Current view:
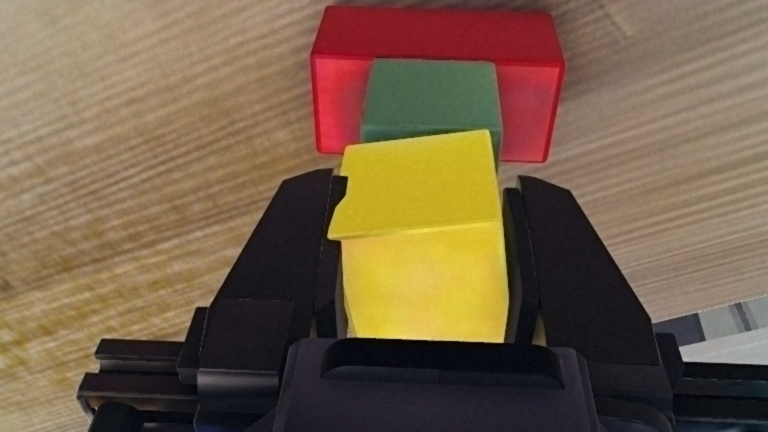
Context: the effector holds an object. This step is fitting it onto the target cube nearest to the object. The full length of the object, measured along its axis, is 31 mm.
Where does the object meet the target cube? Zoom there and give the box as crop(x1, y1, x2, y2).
crop(290, 80, 560, 350)
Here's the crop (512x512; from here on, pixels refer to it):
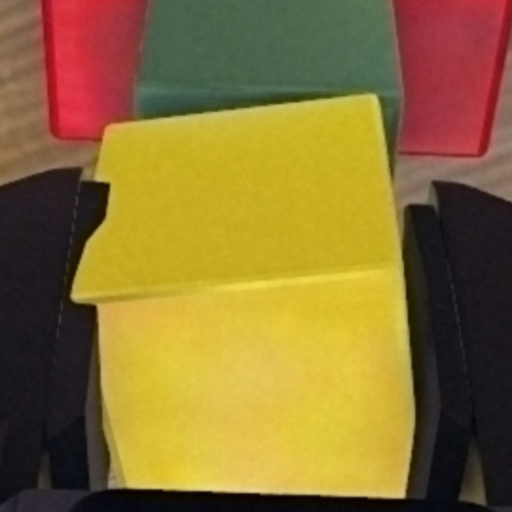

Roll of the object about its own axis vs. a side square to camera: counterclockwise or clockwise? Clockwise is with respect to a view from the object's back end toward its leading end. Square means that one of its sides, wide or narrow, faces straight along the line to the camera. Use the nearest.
Counterclockwise

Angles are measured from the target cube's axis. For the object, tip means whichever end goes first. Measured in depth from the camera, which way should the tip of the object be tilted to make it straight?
Toward the camera

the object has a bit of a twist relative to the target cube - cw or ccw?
ccw

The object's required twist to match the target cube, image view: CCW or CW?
CW

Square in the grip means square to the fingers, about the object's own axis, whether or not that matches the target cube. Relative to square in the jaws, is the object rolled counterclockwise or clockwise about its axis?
Counterclockwise

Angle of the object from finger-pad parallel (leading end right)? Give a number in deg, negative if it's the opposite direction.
0
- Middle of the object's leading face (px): (256, 220)
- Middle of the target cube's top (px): (262, 201)
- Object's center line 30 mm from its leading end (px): (254, 403)
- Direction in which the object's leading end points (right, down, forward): [0.06, -0.58, 0.81]
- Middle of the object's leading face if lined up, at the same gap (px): (261, 224)
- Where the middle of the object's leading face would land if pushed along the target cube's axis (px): (257, 197)
